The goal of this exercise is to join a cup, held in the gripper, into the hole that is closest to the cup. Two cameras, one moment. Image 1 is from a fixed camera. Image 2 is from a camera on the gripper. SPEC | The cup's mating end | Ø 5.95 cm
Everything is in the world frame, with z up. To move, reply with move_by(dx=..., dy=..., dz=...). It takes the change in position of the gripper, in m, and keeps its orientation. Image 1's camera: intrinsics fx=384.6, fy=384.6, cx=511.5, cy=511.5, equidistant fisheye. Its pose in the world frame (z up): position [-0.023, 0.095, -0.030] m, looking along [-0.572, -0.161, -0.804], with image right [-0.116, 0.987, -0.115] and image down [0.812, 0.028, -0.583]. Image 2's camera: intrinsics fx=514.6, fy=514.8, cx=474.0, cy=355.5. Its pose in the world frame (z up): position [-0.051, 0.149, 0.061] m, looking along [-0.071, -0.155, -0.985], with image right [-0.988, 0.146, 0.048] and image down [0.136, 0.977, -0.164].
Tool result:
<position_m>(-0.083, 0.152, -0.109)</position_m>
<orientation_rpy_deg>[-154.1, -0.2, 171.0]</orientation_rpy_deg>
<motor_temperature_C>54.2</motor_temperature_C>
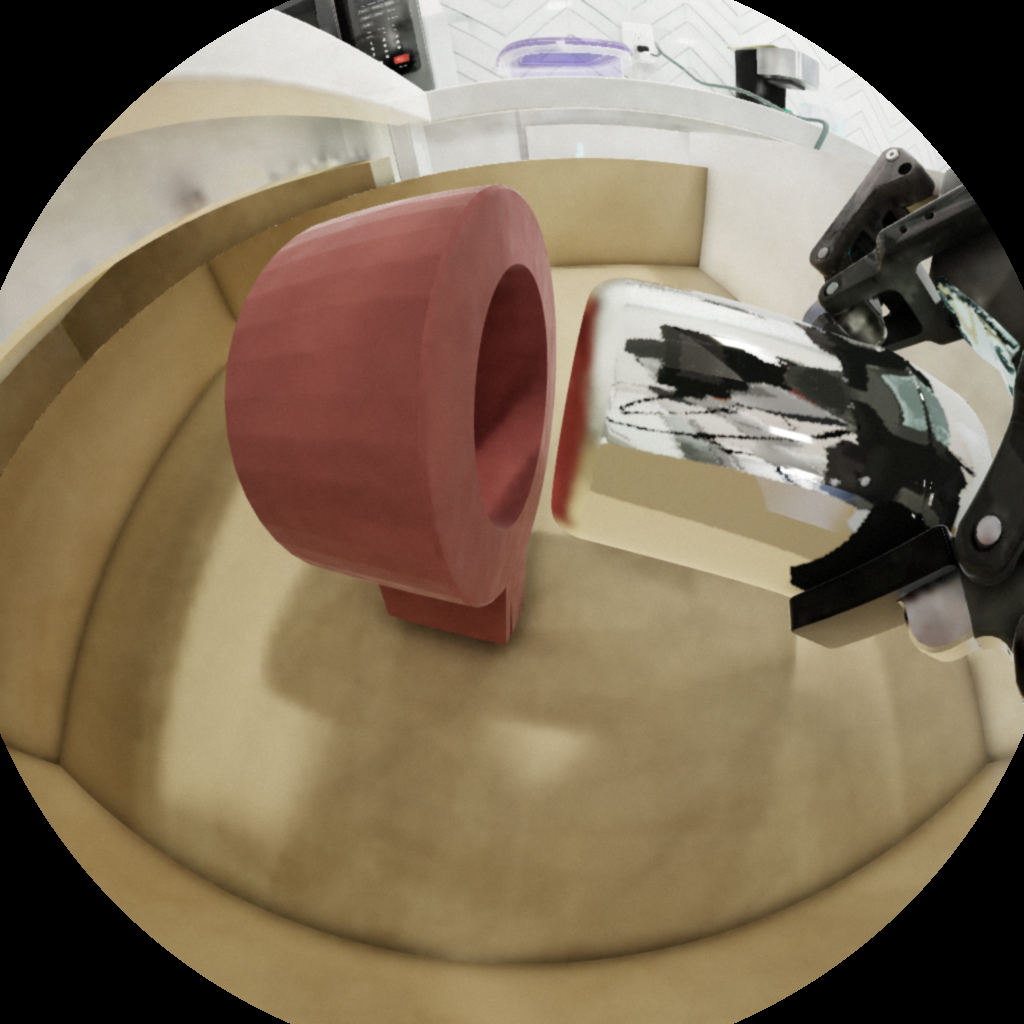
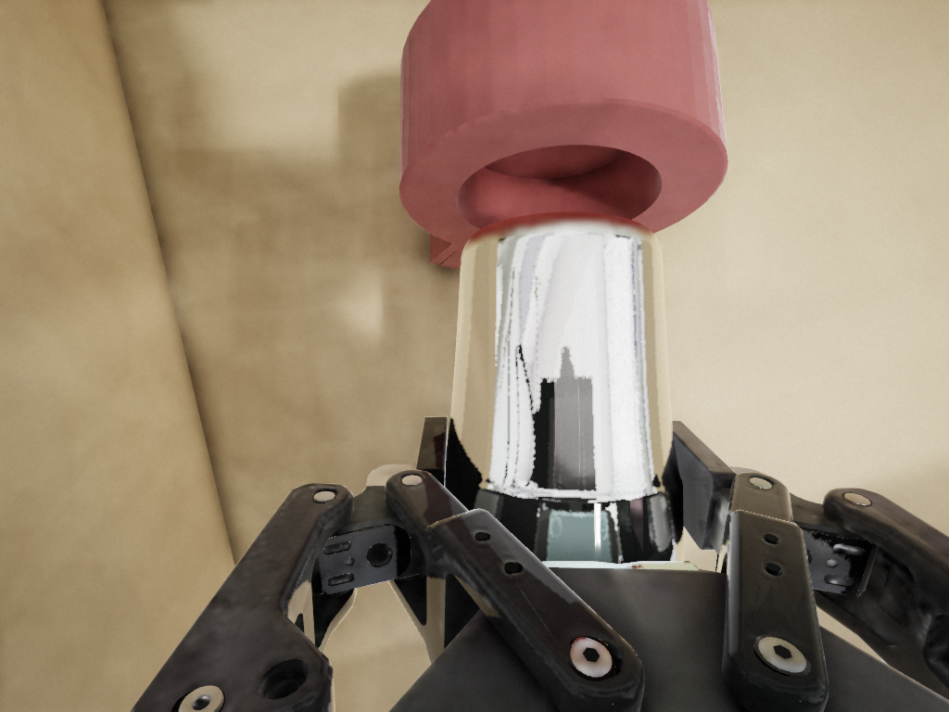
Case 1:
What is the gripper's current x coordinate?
-0.083 m
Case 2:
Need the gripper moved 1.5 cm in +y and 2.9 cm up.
move_by(dx=0.000, dy=0.015, dz=0.029)
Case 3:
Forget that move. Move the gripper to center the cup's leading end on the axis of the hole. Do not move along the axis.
move_by(dx=0.000, dy=0.000, dz=0.000)
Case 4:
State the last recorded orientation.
[-154.1, -0.2, 171.0]
